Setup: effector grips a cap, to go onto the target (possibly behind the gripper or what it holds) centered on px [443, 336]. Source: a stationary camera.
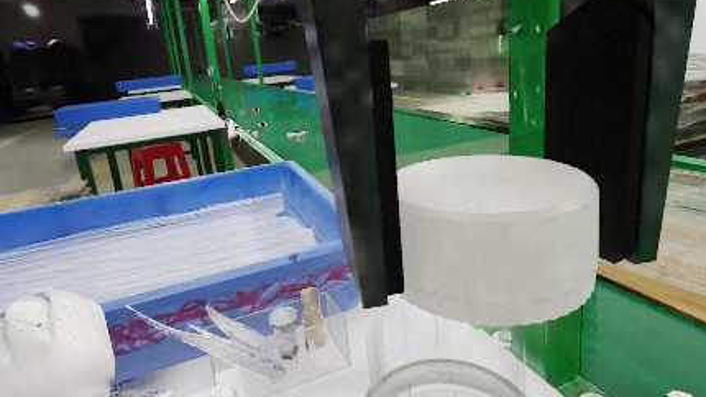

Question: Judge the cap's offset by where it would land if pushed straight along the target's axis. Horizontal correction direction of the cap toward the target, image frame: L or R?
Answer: L
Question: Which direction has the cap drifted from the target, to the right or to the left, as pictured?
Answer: It has drifted to the right.
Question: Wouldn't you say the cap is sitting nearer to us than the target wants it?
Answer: Yes
